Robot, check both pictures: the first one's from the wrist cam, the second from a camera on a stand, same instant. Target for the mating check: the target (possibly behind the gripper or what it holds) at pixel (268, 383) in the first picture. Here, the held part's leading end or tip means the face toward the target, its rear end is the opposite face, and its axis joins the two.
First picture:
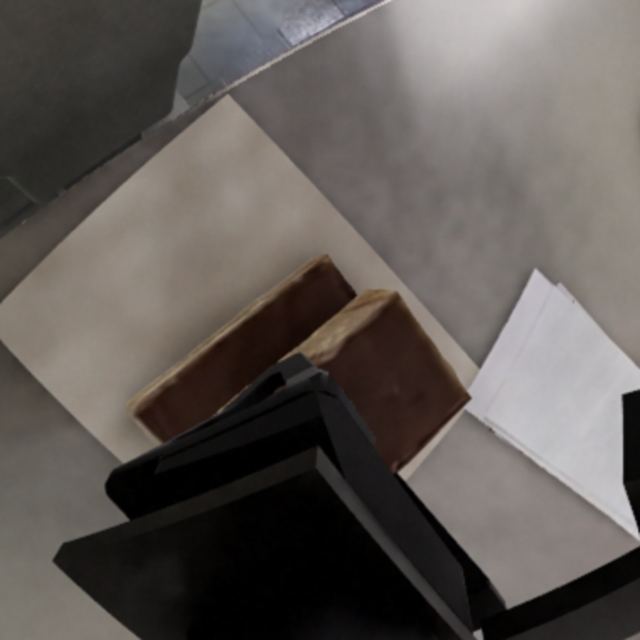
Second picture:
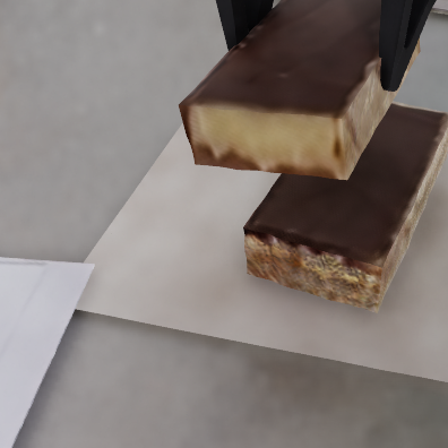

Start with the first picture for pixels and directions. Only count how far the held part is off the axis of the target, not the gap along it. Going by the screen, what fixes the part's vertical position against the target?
Bring it higher
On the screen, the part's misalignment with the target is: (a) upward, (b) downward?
(b) downward
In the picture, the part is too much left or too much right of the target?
Too much right
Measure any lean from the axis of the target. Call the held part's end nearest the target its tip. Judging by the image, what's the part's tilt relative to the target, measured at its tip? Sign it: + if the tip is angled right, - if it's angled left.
-6°
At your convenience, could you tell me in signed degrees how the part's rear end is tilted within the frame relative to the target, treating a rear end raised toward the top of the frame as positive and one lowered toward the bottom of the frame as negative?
-4°
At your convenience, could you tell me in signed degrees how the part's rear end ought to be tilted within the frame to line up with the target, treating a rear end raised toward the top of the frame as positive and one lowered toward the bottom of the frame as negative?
+4°
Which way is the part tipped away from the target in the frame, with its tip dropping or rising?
rising
